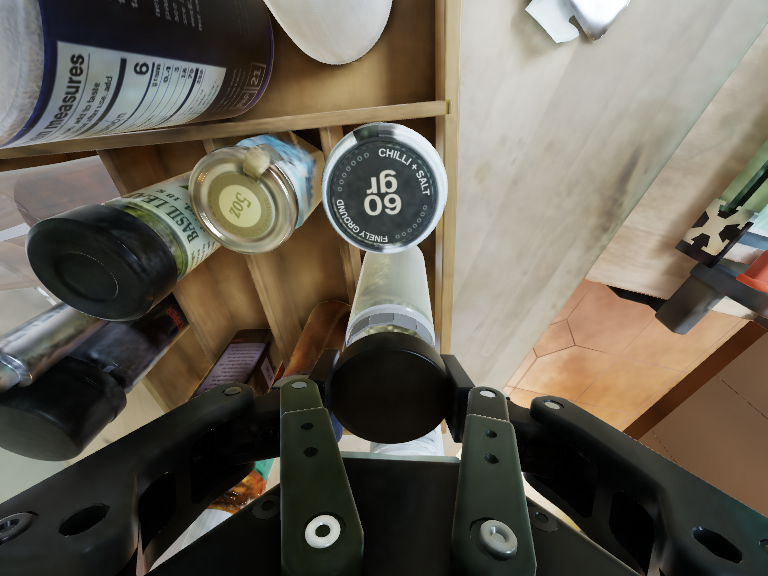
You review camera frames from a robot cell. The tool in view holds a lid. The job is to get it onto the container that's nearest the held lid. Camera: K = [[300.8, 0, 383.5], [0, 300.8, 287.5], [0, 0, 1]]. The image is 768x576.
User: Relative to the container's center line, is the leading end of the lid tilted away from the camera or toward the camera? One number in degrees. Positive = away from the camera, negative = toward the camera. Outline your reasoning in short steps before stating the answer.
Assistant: If it were straight, the lid would be seen about 49° from end-on
It's seen about 40° from end-on
Its back end leans 49 - 40 = 9° toward the camera, so its leading end points away from the camera
=> 9
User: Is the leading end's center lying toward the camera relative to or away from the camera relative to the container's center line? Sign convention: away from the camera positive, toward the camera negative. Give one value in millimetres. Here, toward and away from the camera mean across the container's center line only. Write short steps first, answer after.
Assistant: Leading end at [389, 380], container at [389, 357]
Gap along the axis ≈ 16.5 mm
Pushed straight on, it lands at [390, 353]
Its miss has a component of 3.2 px toward the camera
Scale that way ≈ 1.47 px/mm
Offset = 3.2 / 1.47 = 2.2 mm
=> -2.2
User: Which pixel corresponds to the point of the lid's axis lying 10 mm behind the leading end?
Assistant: [389, 396]
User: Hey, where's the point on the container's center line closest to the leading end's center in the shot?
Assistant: [388, 383]
